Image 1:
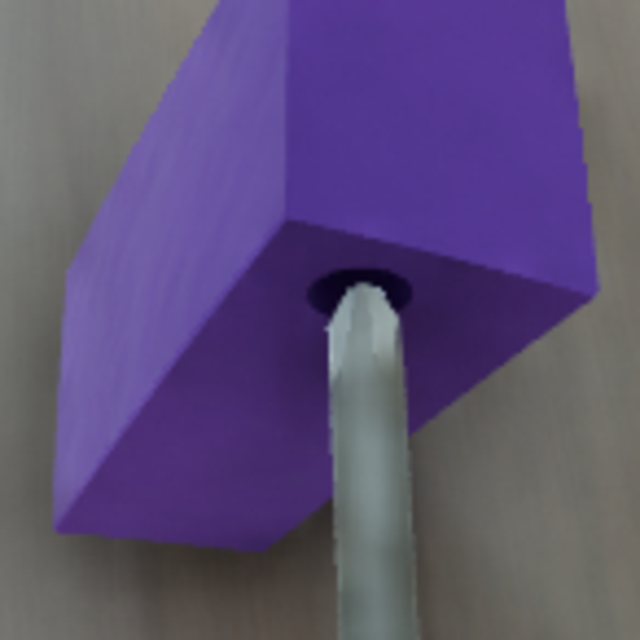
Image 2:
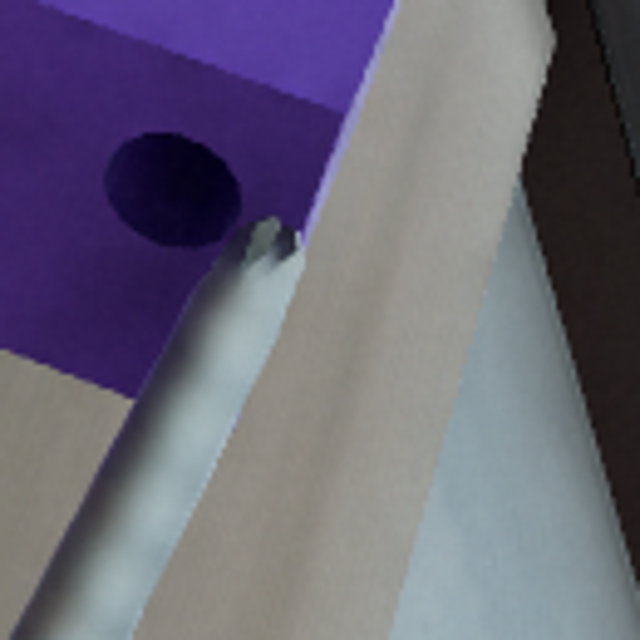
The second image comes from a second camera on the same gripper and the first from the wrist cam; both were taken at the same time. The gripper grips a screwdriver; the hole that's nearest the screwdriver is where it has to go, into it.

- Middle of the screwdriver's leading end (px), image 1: [363, 285]
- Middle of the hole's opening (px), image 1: [359, 294]
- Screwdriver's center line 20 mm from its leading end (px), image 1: [374, 554]
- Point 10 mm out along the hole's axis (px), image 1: [362, 410]
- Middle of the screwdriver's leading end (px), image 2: [278, 227]
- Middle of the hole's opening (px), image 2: [172, 191]
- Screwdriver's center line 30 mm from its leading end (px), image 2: [89, 594]
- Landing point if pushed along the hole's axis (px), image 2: [293, 192]
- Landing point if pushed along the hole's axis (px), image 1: [362, 245]
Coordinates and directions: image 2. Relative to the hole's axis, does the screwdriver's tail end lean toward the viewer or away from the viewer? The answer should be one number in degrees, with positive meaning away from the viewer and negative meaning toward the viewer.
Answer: 2
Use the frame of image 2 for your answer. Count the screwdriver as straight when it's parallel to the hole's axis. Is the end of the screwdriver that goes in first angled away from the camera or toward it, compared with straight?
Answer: toward
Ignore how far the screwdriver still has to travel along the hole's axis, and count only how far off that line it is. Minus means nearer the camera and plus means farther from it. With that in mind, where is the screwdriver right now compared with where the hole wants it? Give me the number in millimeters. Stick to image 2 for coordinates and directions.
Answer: -4 mm
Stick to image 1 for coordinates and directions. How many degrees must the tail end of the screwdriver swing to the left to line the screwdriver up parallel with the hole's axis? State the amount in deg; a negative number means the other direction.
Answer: 1
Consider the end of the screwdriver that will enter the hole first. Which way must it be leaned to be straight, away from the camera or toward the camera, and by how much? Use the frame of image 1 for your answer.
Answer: Away from the camera, 4°
